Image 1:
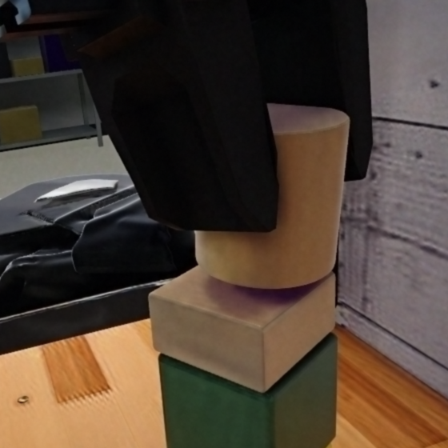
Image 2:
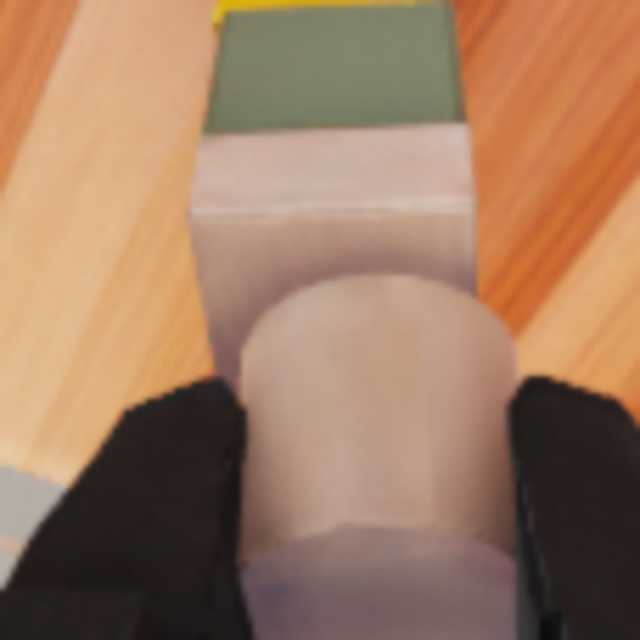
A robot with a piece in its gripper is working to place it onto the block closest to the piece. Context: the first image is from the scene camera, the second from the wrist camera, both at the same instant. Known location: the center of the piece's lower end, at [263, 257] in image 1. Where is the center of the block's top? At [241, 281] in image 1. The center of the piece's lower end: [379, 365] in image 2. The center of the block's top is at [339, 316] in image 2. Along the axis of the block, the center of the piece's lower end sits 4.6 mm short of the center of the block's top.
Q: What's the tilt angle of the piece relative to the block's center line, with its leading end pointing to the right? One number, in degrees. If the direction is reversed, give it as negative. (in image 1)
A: -4
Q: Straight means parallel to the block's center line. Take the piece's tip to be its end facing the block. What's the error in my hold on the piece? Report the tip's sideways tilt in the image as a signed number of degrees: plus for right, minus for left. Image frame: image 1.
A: -4°
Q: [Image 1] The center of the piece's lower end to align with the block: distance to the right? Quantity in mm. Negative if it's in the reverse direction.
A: -4.9
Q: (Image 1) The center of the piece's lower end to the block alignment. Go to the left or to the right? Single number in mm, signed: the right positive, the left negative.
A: -4.9
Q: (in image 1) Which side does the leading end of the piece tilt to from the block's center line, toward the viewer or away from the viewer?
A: away
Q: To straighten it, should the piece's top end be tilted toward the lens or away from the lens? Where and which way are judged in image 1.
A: Away from the lens, 2 degrees.
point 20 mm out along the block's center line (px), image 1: [237, 191]
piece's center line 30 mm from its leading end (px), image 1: [269, 116]
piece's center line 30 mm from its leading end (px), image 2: [383, 609]
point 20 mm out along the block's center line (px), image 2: [336, 456]
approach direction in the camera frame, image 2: [-0.03, -0.51, 0.86]
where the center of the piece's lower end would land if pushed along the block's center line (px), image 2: [379, 336]
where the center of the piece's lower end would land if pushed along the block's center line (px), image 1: [264, 277]
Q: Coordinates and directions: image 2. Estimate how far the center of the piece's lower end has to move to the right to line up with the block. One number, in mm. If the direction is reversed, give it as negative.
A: -4.3
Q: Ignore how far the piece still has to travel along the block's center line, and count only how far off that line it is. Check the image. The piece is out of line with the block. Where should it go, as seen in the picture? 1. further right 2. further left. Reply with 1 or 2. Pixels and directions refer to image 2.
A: 2
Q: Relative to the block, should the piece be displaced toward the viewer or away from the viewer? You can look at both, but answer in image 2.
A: Toward the viewer
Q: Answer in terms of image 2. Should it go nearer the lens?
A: Yes
